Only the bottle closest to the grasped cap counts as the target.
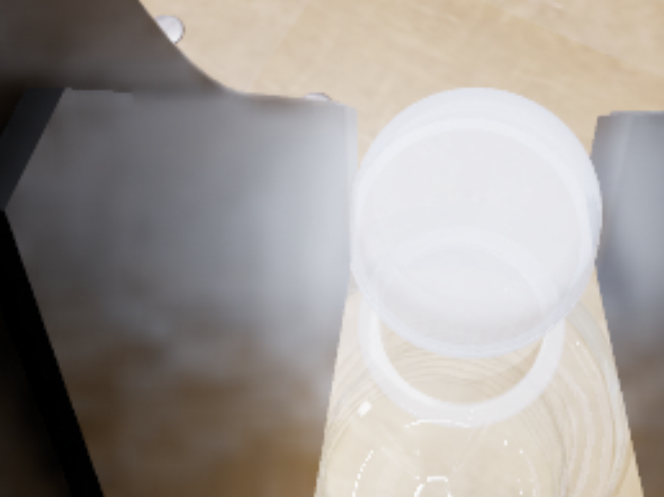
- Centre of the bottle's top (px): (461, 320)
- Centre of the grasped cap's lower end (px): (470, 233)
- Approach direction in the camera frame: [-0.02, 0.47, 0.88]
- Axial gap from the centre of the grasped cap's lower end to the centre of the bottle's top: 34 mm
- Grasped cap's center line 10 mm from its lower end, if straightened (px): (475, 197)
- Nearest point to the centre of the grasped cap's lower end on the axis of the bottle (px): (474, 229)
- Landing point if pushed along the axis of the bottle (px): (458, 323)
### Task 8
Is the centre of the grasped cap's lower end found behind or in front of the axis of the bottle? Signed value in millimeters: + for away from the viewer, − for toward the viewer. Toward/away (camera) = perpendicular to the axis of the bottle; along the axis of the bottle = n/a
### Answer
-1
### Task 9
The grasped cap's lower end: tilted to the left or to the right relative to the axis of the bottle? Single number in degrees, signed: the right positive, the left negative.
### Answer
-2
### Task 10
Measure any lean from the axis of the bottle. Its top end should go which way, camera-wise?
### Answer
Away from the camera.
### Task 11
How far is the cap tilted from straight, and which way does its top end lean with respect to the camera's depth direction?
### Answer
7 degrees, top end toward the camera
